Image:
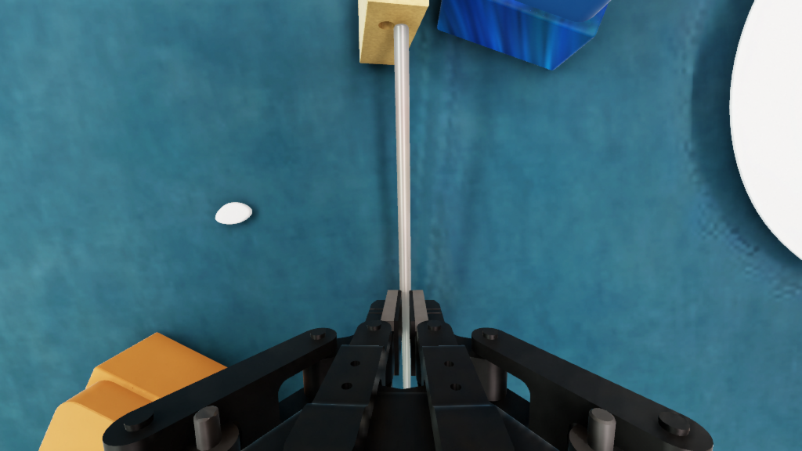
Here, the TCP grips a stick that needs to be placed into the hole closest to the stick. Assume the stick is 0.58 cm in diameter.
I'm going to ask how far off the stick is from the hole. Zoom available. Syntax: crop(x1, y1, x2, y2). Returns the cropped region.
crop(350, 0, 460, 110)
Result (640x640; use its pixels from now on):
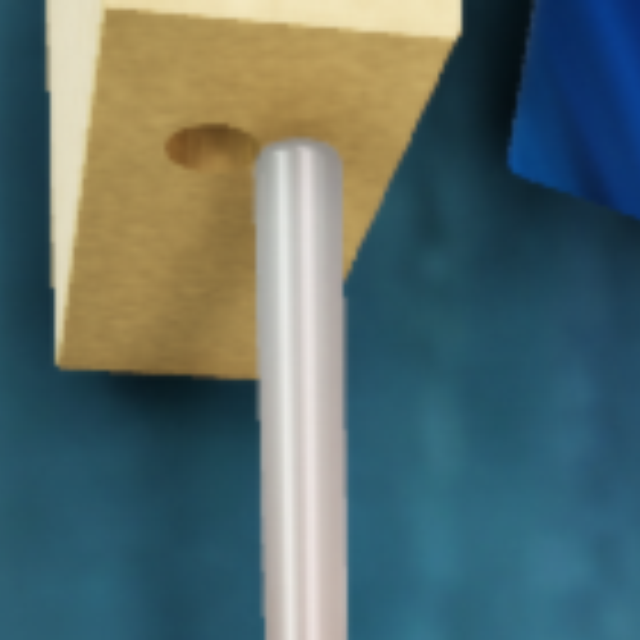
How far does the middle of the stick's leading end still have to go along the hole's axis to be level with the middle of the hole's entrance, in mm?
2.0 mm
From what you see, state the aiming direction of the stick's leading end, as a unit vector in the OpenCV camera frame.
[-0.02, -0.97, -0.25]
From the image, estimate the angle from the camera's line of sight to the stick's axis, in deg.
73
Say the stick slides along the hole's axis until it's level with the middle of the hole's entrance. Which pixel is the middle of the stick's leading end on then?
(297, 116)
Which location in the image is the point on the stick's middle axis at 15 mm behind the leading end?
(301, 395)
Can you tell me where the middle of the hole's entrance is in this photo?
(212, 149)
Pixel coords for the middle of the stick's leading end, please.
(297, 149)
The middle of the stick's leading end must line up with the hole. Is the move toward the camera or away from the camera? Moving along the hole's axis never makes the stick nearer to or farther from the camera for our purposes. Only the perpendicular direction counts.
Away
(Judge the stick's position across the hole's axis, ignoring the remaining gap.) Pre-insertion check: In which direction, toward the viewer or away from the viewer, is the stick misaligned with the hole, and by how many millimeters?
Toward the viewer, 4.2 mm
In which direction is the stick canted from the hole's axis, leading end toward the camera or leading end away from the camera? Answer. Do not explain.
Toward
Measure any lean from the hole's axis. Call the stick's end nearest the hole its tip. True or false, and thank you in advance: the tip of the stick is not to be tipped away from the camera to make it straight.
False
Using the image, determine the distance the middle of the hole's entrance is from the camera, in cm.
15.1 cm
